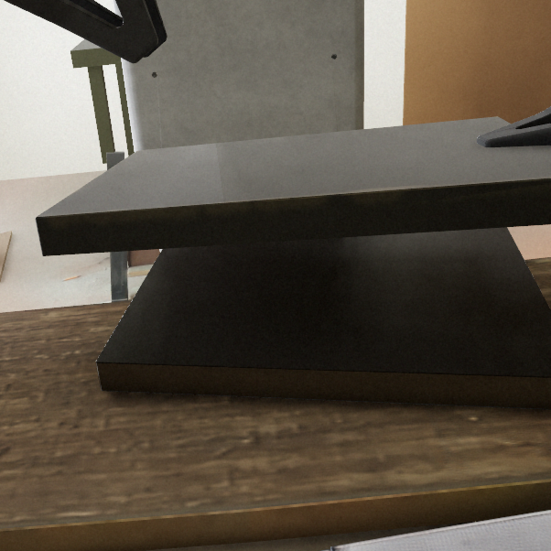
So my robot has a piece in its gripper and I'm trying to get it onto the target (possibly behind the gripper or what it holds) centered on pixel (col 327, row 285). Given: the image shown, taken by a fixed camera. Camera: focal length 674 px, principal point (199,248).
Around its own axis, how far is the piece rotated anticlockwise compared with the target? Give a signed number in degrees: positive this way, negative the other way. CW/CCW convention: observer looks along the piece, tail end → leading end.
+2

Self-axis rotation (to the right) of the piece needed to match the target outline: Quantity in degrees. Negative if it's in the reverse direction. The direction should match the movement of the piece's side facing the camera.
-2

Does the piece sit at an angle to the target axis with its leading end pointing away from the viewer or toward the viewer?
Toward

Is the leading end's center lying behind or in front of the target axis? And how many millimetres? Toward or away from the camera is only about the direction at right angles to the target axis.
Behind, 5 mm

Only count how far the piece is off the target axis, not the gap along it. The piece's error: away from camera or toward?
Away from the camera.

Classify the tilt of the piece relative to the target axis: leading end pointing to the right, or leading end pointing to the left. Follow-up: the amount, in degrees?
Right, 2°

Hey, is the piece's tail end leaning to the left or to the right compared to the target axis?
Left

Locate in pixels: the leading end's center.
(305,192)

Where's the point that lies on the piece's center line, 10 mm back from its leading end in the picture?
(303,171)

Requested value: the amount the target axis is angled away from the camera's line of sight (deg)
62°

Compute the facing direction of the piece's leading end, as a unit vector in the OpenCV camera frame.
[0.12, 0.95, 0.29]

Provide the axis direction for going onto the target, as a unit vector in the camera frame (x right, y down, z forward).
[0.10, 0.91, 0.41]

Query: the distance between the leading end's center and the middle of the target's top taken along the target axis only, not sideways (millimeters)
47 mm

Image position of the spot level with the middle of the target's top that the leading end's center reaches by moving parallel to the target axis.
(308,281)

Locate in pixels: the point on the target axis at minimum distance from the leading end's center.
(325,195)
